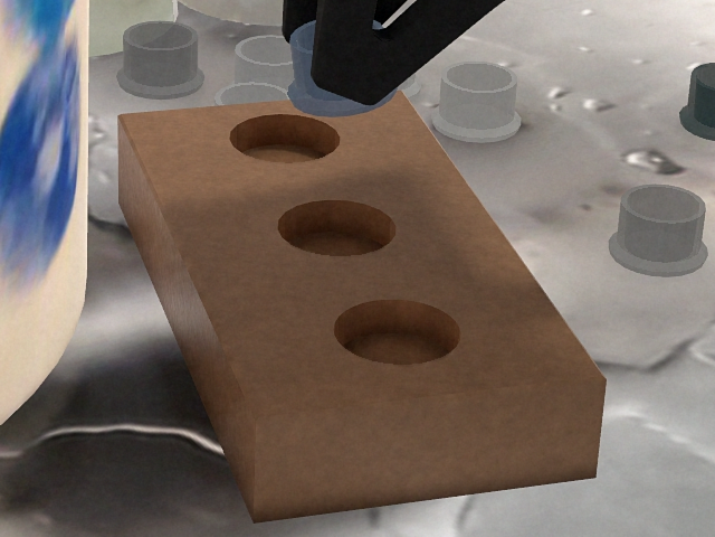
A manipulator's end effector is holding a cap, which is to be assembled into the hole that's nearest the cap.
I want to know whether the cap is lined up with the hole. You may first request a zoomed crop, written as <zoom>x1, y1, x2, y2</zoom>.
<zoom>210, 20, 510, 320</zoom>
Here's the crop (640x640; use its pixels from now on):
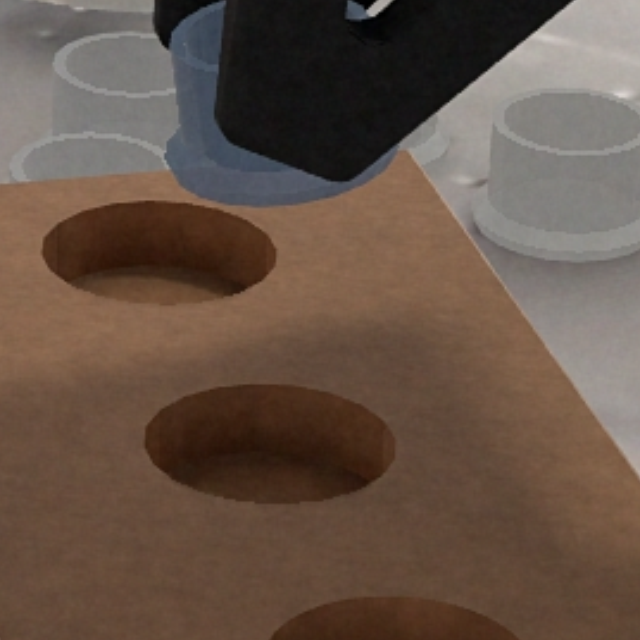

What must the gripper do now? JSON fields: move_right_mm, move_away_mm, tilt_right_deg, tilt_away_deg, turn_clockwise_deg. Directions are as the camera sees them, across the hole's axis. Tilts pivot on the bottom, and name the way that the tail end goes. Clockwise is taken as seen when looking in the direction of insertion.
{"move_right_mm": -0.2, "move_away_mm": -1.7, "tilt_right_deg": 8, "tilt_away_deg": 1, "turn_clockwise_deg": 0}

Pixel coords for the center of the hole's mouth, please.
(270, 442)

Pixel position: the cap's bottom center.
(284, 155)

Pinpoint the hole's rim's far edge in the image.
(272, 383)

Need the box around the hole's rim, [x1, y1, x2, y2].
[144, 384, 395, 503]

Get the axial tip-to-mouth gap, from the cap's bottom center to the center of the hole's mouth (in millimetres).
30.3 mm

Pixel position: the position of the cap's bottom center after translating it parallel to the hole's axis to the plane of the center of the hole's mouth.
(272, 434)

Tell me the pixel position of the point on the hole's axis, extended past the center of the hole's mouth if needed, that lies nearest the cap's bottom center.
(281, 162)
